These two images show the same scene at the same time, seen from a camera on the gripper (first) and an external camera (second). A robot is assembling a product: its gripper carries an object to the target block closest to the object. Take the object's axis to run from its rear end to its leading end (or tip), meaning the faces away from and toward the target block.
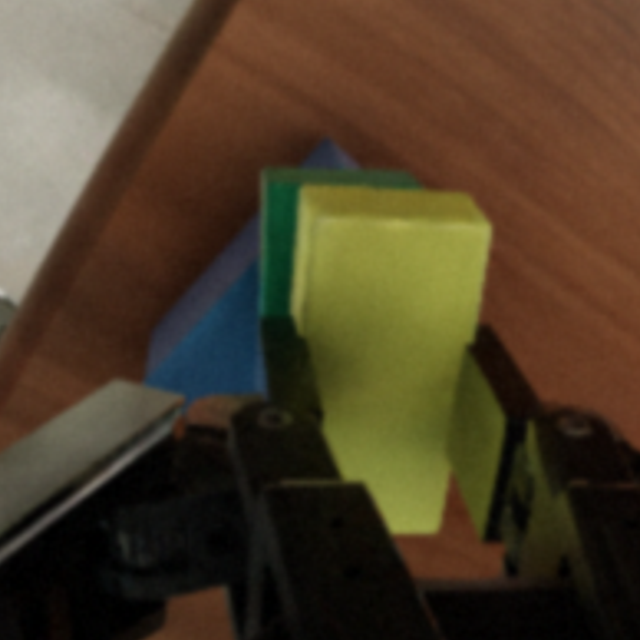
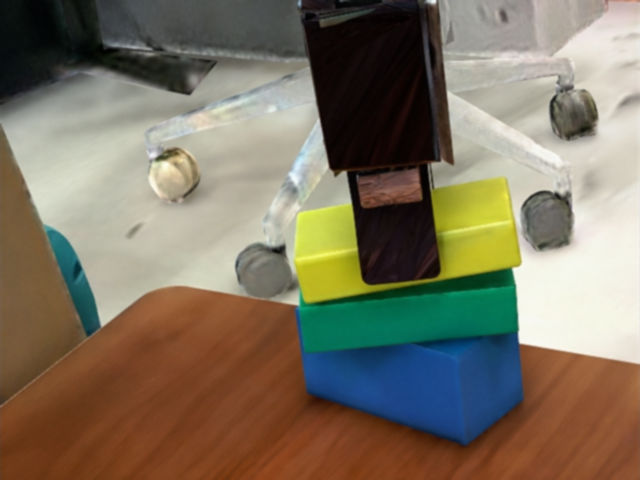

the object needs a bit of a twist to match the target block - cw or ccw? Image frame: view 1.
ccw
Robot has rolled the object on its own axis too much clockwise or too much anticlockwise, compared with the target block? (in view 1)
clockwise
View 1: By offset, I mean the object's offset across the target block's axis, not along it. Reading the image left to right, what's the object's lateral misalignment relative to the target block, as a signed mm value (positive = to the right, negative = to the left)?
+5.1 mm
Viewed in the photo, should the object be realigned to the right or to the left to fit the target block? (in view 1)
Left
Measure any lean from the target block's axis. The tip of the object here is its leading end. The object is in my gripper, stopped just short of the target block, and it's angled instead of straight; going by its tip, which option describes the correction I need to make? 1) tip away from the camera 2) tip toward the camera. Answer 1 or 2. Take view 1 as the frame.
1
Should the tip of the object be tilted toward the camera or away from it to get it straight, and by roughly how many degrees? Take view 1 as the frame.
Away from the camera, 5°
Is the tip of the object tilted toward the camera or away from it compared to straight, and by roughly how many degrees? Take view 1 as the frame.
Toward the camera, 5°
